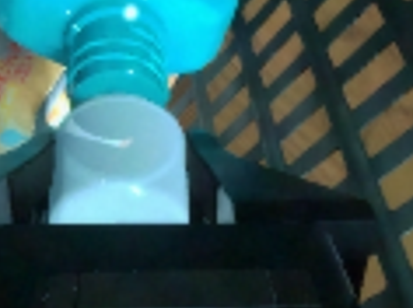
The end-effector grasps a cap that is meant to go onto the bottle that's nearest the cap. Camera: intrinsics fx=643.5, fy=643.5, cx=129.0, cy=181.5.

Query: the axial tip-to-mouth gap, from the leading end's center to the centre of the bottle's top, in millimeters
7.6
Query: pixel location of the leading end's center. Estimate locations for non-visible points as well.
[118, 136]
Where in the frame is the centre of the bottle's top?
[117, 110]
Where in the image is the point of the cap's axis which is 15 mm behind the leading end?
[118, 179]
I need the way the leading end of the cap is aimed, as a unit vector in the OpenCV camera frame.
[-0.01, -0.75, 0.66]
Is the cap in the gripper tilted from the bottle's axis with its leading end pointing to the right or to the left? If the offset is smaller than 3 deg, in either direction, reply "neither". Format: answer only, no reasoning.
neither
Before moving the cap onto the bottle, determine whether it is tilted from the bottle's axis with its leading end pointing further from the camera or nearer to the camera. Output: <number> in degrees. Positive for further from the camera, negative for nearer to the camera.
2
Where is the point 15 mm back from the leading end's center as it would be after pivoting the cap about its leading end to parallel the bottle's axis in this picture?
[119, 180]
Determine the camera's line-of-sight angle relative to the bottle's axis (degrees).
45
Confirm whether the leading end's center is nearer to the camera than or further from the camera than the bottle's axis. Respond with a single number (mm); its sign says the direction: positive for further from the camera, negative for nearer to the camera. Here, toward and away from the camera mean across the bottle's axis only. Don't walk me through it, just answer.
2.5
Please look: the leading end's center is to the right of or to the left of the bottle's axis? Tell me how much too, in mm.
0.2 mm right
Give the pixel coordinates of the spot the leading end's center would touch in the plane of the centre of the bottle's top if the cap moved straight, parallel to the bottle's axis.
[118, 116]
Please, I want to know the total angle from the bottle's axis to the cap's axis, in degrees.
3
